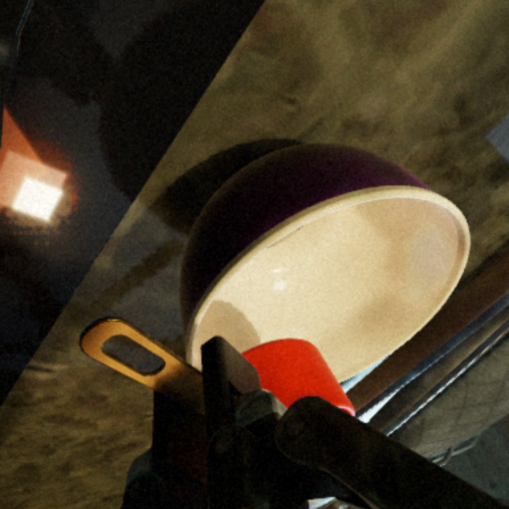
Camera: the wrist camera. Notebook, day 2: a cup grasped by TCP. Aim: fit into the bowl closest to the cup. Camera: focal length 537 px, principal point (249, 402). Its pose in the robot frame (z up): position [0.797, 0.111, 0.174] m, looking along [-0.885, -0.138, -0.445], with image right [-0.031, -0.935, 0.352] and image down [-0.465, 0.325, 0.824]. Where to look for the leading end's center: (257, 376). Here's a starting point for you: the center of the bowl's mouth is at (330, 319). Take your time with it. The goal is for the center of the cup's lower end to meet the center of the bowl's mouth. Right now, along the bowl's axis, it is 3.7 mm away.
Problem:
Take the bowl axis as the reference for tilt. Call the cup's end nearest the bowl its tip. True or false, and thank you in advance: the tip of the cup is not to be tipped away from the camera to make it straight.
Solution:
False
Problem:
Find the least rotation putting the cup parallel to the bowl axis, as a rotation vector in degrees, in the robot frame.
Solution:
[-3, 2, 0]
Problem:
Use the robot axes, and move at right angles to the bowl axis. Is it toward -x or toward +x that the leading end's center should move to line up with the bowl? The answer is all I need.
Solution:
+x
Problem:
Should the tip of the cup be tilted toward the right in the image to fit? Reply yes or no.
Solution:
yes
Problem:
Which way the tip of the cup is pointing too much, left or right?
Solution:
It points too much to the left.
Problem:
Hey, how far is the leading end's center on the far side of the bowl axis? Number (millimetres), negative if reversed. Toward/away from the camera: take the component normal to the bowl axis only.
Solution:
7.1
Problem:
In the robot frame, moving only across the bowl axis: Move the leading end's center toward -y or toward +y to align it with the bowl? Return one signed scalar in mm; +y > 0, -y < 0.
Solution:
-31.5
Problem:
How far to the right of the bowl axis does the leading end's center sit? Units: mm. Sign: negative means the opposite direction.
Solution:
-35.0
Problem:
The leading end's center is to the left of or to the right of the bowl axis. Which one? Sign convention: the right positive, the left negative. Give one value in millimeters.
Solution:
-35.0
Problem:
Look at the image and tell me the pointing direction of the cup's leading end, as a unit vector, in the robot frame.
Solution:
[0.03, 0.05, -1.00]
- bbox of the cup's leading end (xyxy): [198, 335, 313, 411]
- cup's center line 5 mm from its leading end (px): (262, 386)
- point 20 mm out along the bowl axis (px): (353, 361)
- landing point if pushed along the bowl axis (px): (253, 369)
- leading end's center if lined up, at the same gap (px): (334, 327)
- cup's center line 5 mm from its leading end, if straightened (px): (261, 386)
